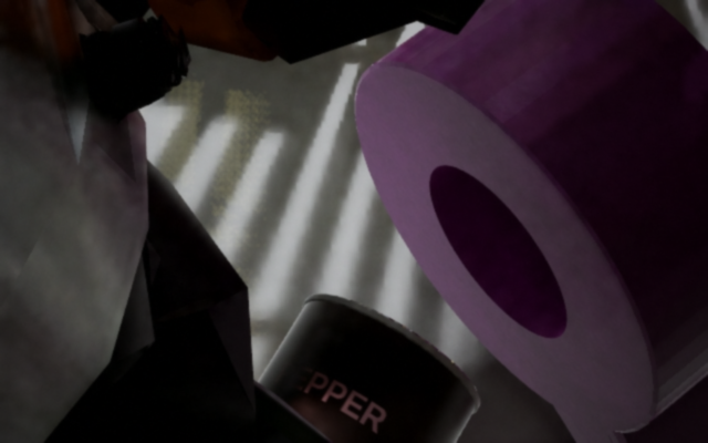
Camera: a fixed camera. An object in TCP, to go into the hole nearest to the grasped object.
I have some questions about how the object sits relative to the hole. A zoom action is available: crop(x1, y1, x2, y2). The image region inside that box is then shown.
crop(298, 33, 708, 443)
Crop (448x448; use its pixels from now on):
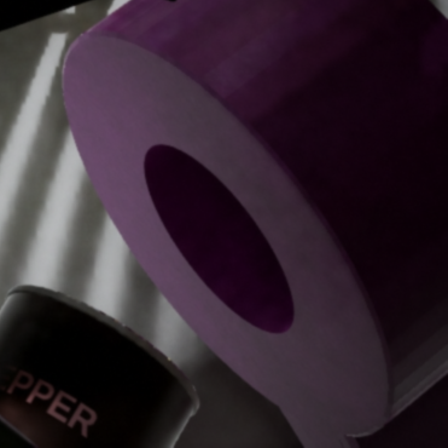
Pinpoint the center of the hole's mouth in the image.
(217, 240)
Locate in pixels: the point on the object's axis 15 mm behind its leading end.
(65, 413)
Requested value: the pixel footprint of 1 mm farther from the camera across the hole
1.8
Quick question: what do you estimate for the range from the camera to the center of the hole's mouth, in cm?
41.8 cm
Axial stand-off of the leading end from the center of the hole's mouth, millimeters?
28.4 mm
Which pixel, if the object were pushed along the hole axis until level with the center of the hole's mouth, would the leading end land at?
(212, 265)
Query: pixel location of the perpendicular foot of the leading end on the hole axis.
(106, 325)
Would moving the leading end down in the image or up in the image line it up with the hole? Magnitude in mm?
3.3 mm up
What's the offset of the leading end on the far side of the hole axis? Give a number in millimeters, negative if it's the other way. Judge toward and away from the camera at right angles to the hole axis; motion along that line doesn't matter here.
+10.9
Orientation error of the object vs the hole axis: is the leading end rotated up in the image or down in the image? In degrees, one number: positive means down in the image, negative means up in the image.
-20
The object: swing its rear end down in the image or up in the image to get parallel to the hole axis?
Up
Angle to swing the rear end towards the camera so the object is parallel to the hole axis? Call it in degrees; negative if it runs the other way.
-1
